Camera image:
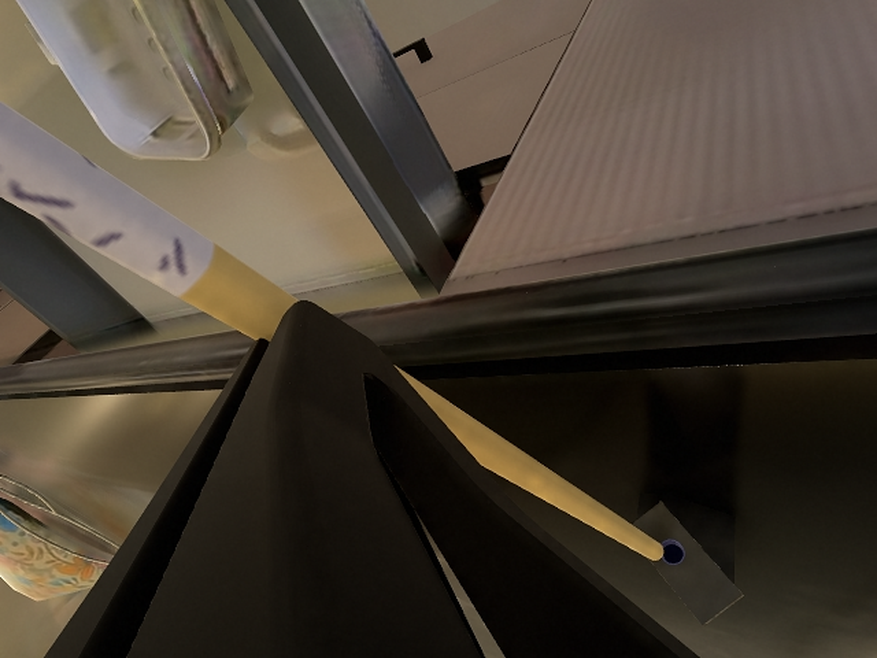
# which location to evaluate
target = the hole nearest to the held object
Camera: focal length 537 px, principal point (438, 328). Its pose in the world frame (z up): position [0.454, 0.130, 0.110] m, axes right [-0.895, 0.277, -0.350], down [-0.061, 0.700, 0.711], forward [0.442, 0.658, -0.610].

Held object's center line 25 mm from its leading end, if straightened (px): (650, 547)
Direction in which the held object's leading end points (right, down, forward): [0.62, 0.48, 0.61]

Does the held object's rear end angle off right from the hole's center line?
No

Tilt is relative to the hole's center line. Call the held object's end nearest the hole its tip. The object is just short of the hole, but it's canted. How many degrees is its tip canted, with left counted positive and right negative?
-16°

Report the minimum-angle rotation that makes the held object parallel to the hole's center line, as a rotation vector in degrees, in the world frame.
[-6, -7, -17]
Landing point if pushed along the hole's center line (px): (656, 552)
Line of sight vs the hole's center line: 2°

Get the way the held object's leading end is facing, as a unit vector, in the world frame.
[-0.32, 0.92, -0.25]
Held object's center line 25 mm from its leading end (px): (620, 529)
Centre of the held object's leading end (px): (655, 551)
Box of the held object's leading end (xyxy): [646, 542, 664, 561]

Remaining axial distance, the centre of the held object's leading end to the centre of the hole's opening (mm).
Hard to tell from nearly end-on: probably 0 to 11 mm. A look from the side would help.

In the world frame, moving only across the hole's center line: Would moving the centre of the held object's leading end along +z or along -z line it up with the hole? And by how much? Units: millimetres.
1.0 mm -z
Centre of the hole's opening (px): (671, 552)

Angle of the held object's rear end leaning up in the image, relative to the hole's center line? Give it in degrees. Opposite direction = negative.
10

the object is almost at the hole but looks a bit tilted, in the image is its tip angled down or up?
its tip is angled down.
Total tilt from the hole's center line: 20°
